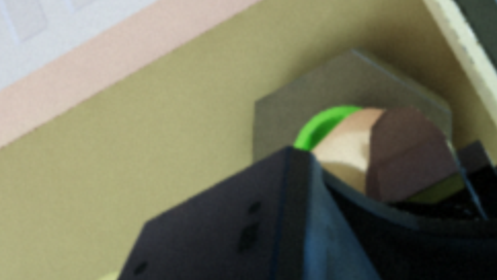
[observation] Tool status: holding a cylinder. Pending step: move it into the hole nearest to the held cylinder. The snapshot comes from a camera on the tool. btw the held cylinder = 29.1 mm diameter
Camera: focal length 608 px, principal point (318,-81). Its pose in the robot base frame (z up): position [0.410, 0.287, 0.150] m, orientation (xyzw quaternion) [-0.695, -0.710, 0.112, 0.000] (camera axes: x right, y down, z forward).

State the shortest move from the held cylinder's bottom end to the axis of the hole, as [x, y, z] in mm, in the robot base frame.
[5.8, -8.2, 0.0]

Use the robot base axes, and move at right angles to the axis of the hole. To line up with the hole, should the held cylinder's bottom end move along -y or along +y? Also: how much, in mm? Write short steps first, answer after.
Move right ≈ -8.4 mm, along [-0.03, 1.00, 0.00]
Move down in the image ≈ 5.5 mm, along [1.00, 0.03, 0.00]
y: -8.4 × 1.0 + 5.5 × 0.03 = -8.2 mm
So: -y, 8.2 mm

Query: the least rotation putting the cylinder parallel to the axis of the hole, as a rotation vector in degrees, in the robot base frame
[-1, 1, 0]

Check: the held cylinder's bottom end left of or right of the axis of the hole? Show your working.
Leading end at (372,153), hole at (348,167)
Gap along the axis ≈ 2.9 mm
Pushed straight in, it lands at (373,151)
Its miss has a component of 24.5 px right
Scale that way ≈ 2.91 px/mm
Offset = 24.5 / 2.91 = 8.4 mm
So: right

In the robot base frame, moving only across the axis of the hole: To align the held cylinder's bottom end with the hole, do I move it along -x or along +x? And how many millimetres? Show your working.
Move right ≈ -8.4 mm, along [-0.03, 1.00, 0.00]
Move down in the image ≈ 5.5 mm, along [1.00, 0.03, 0.00]
x: -8.4 × -0.03 + 5.5 × 1.0 = 5.8 mm
So: +x, 5.8 mm

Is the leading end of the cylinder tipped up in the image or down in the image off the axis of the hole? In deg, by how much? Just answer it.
down, 1°

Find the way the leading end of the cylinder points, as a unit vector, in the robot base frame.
[0.02, 0.02, -1.00]

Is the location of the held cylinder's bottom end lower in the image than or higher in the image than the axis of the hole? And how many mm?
higher, 5.5 mm

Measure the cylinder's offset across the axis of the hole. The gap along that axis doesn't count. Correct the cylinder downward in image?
Yes

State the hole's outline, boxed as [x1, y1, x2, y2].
[299, 114, 400, 221]

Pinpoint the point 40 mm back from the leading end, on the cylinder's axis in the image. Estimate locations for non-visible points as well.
(359,180)

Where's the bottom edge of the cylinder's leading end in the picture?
(373,199)

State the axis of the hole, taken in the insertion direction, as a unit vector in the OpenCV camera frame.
[0.16, 0.16, 0.97]

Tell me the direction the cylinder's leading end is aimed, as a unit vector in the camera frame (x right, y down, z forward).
[0.18, 0.18, 0.97]

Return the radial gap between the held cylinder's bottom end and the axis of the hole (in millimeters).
10.1 mm
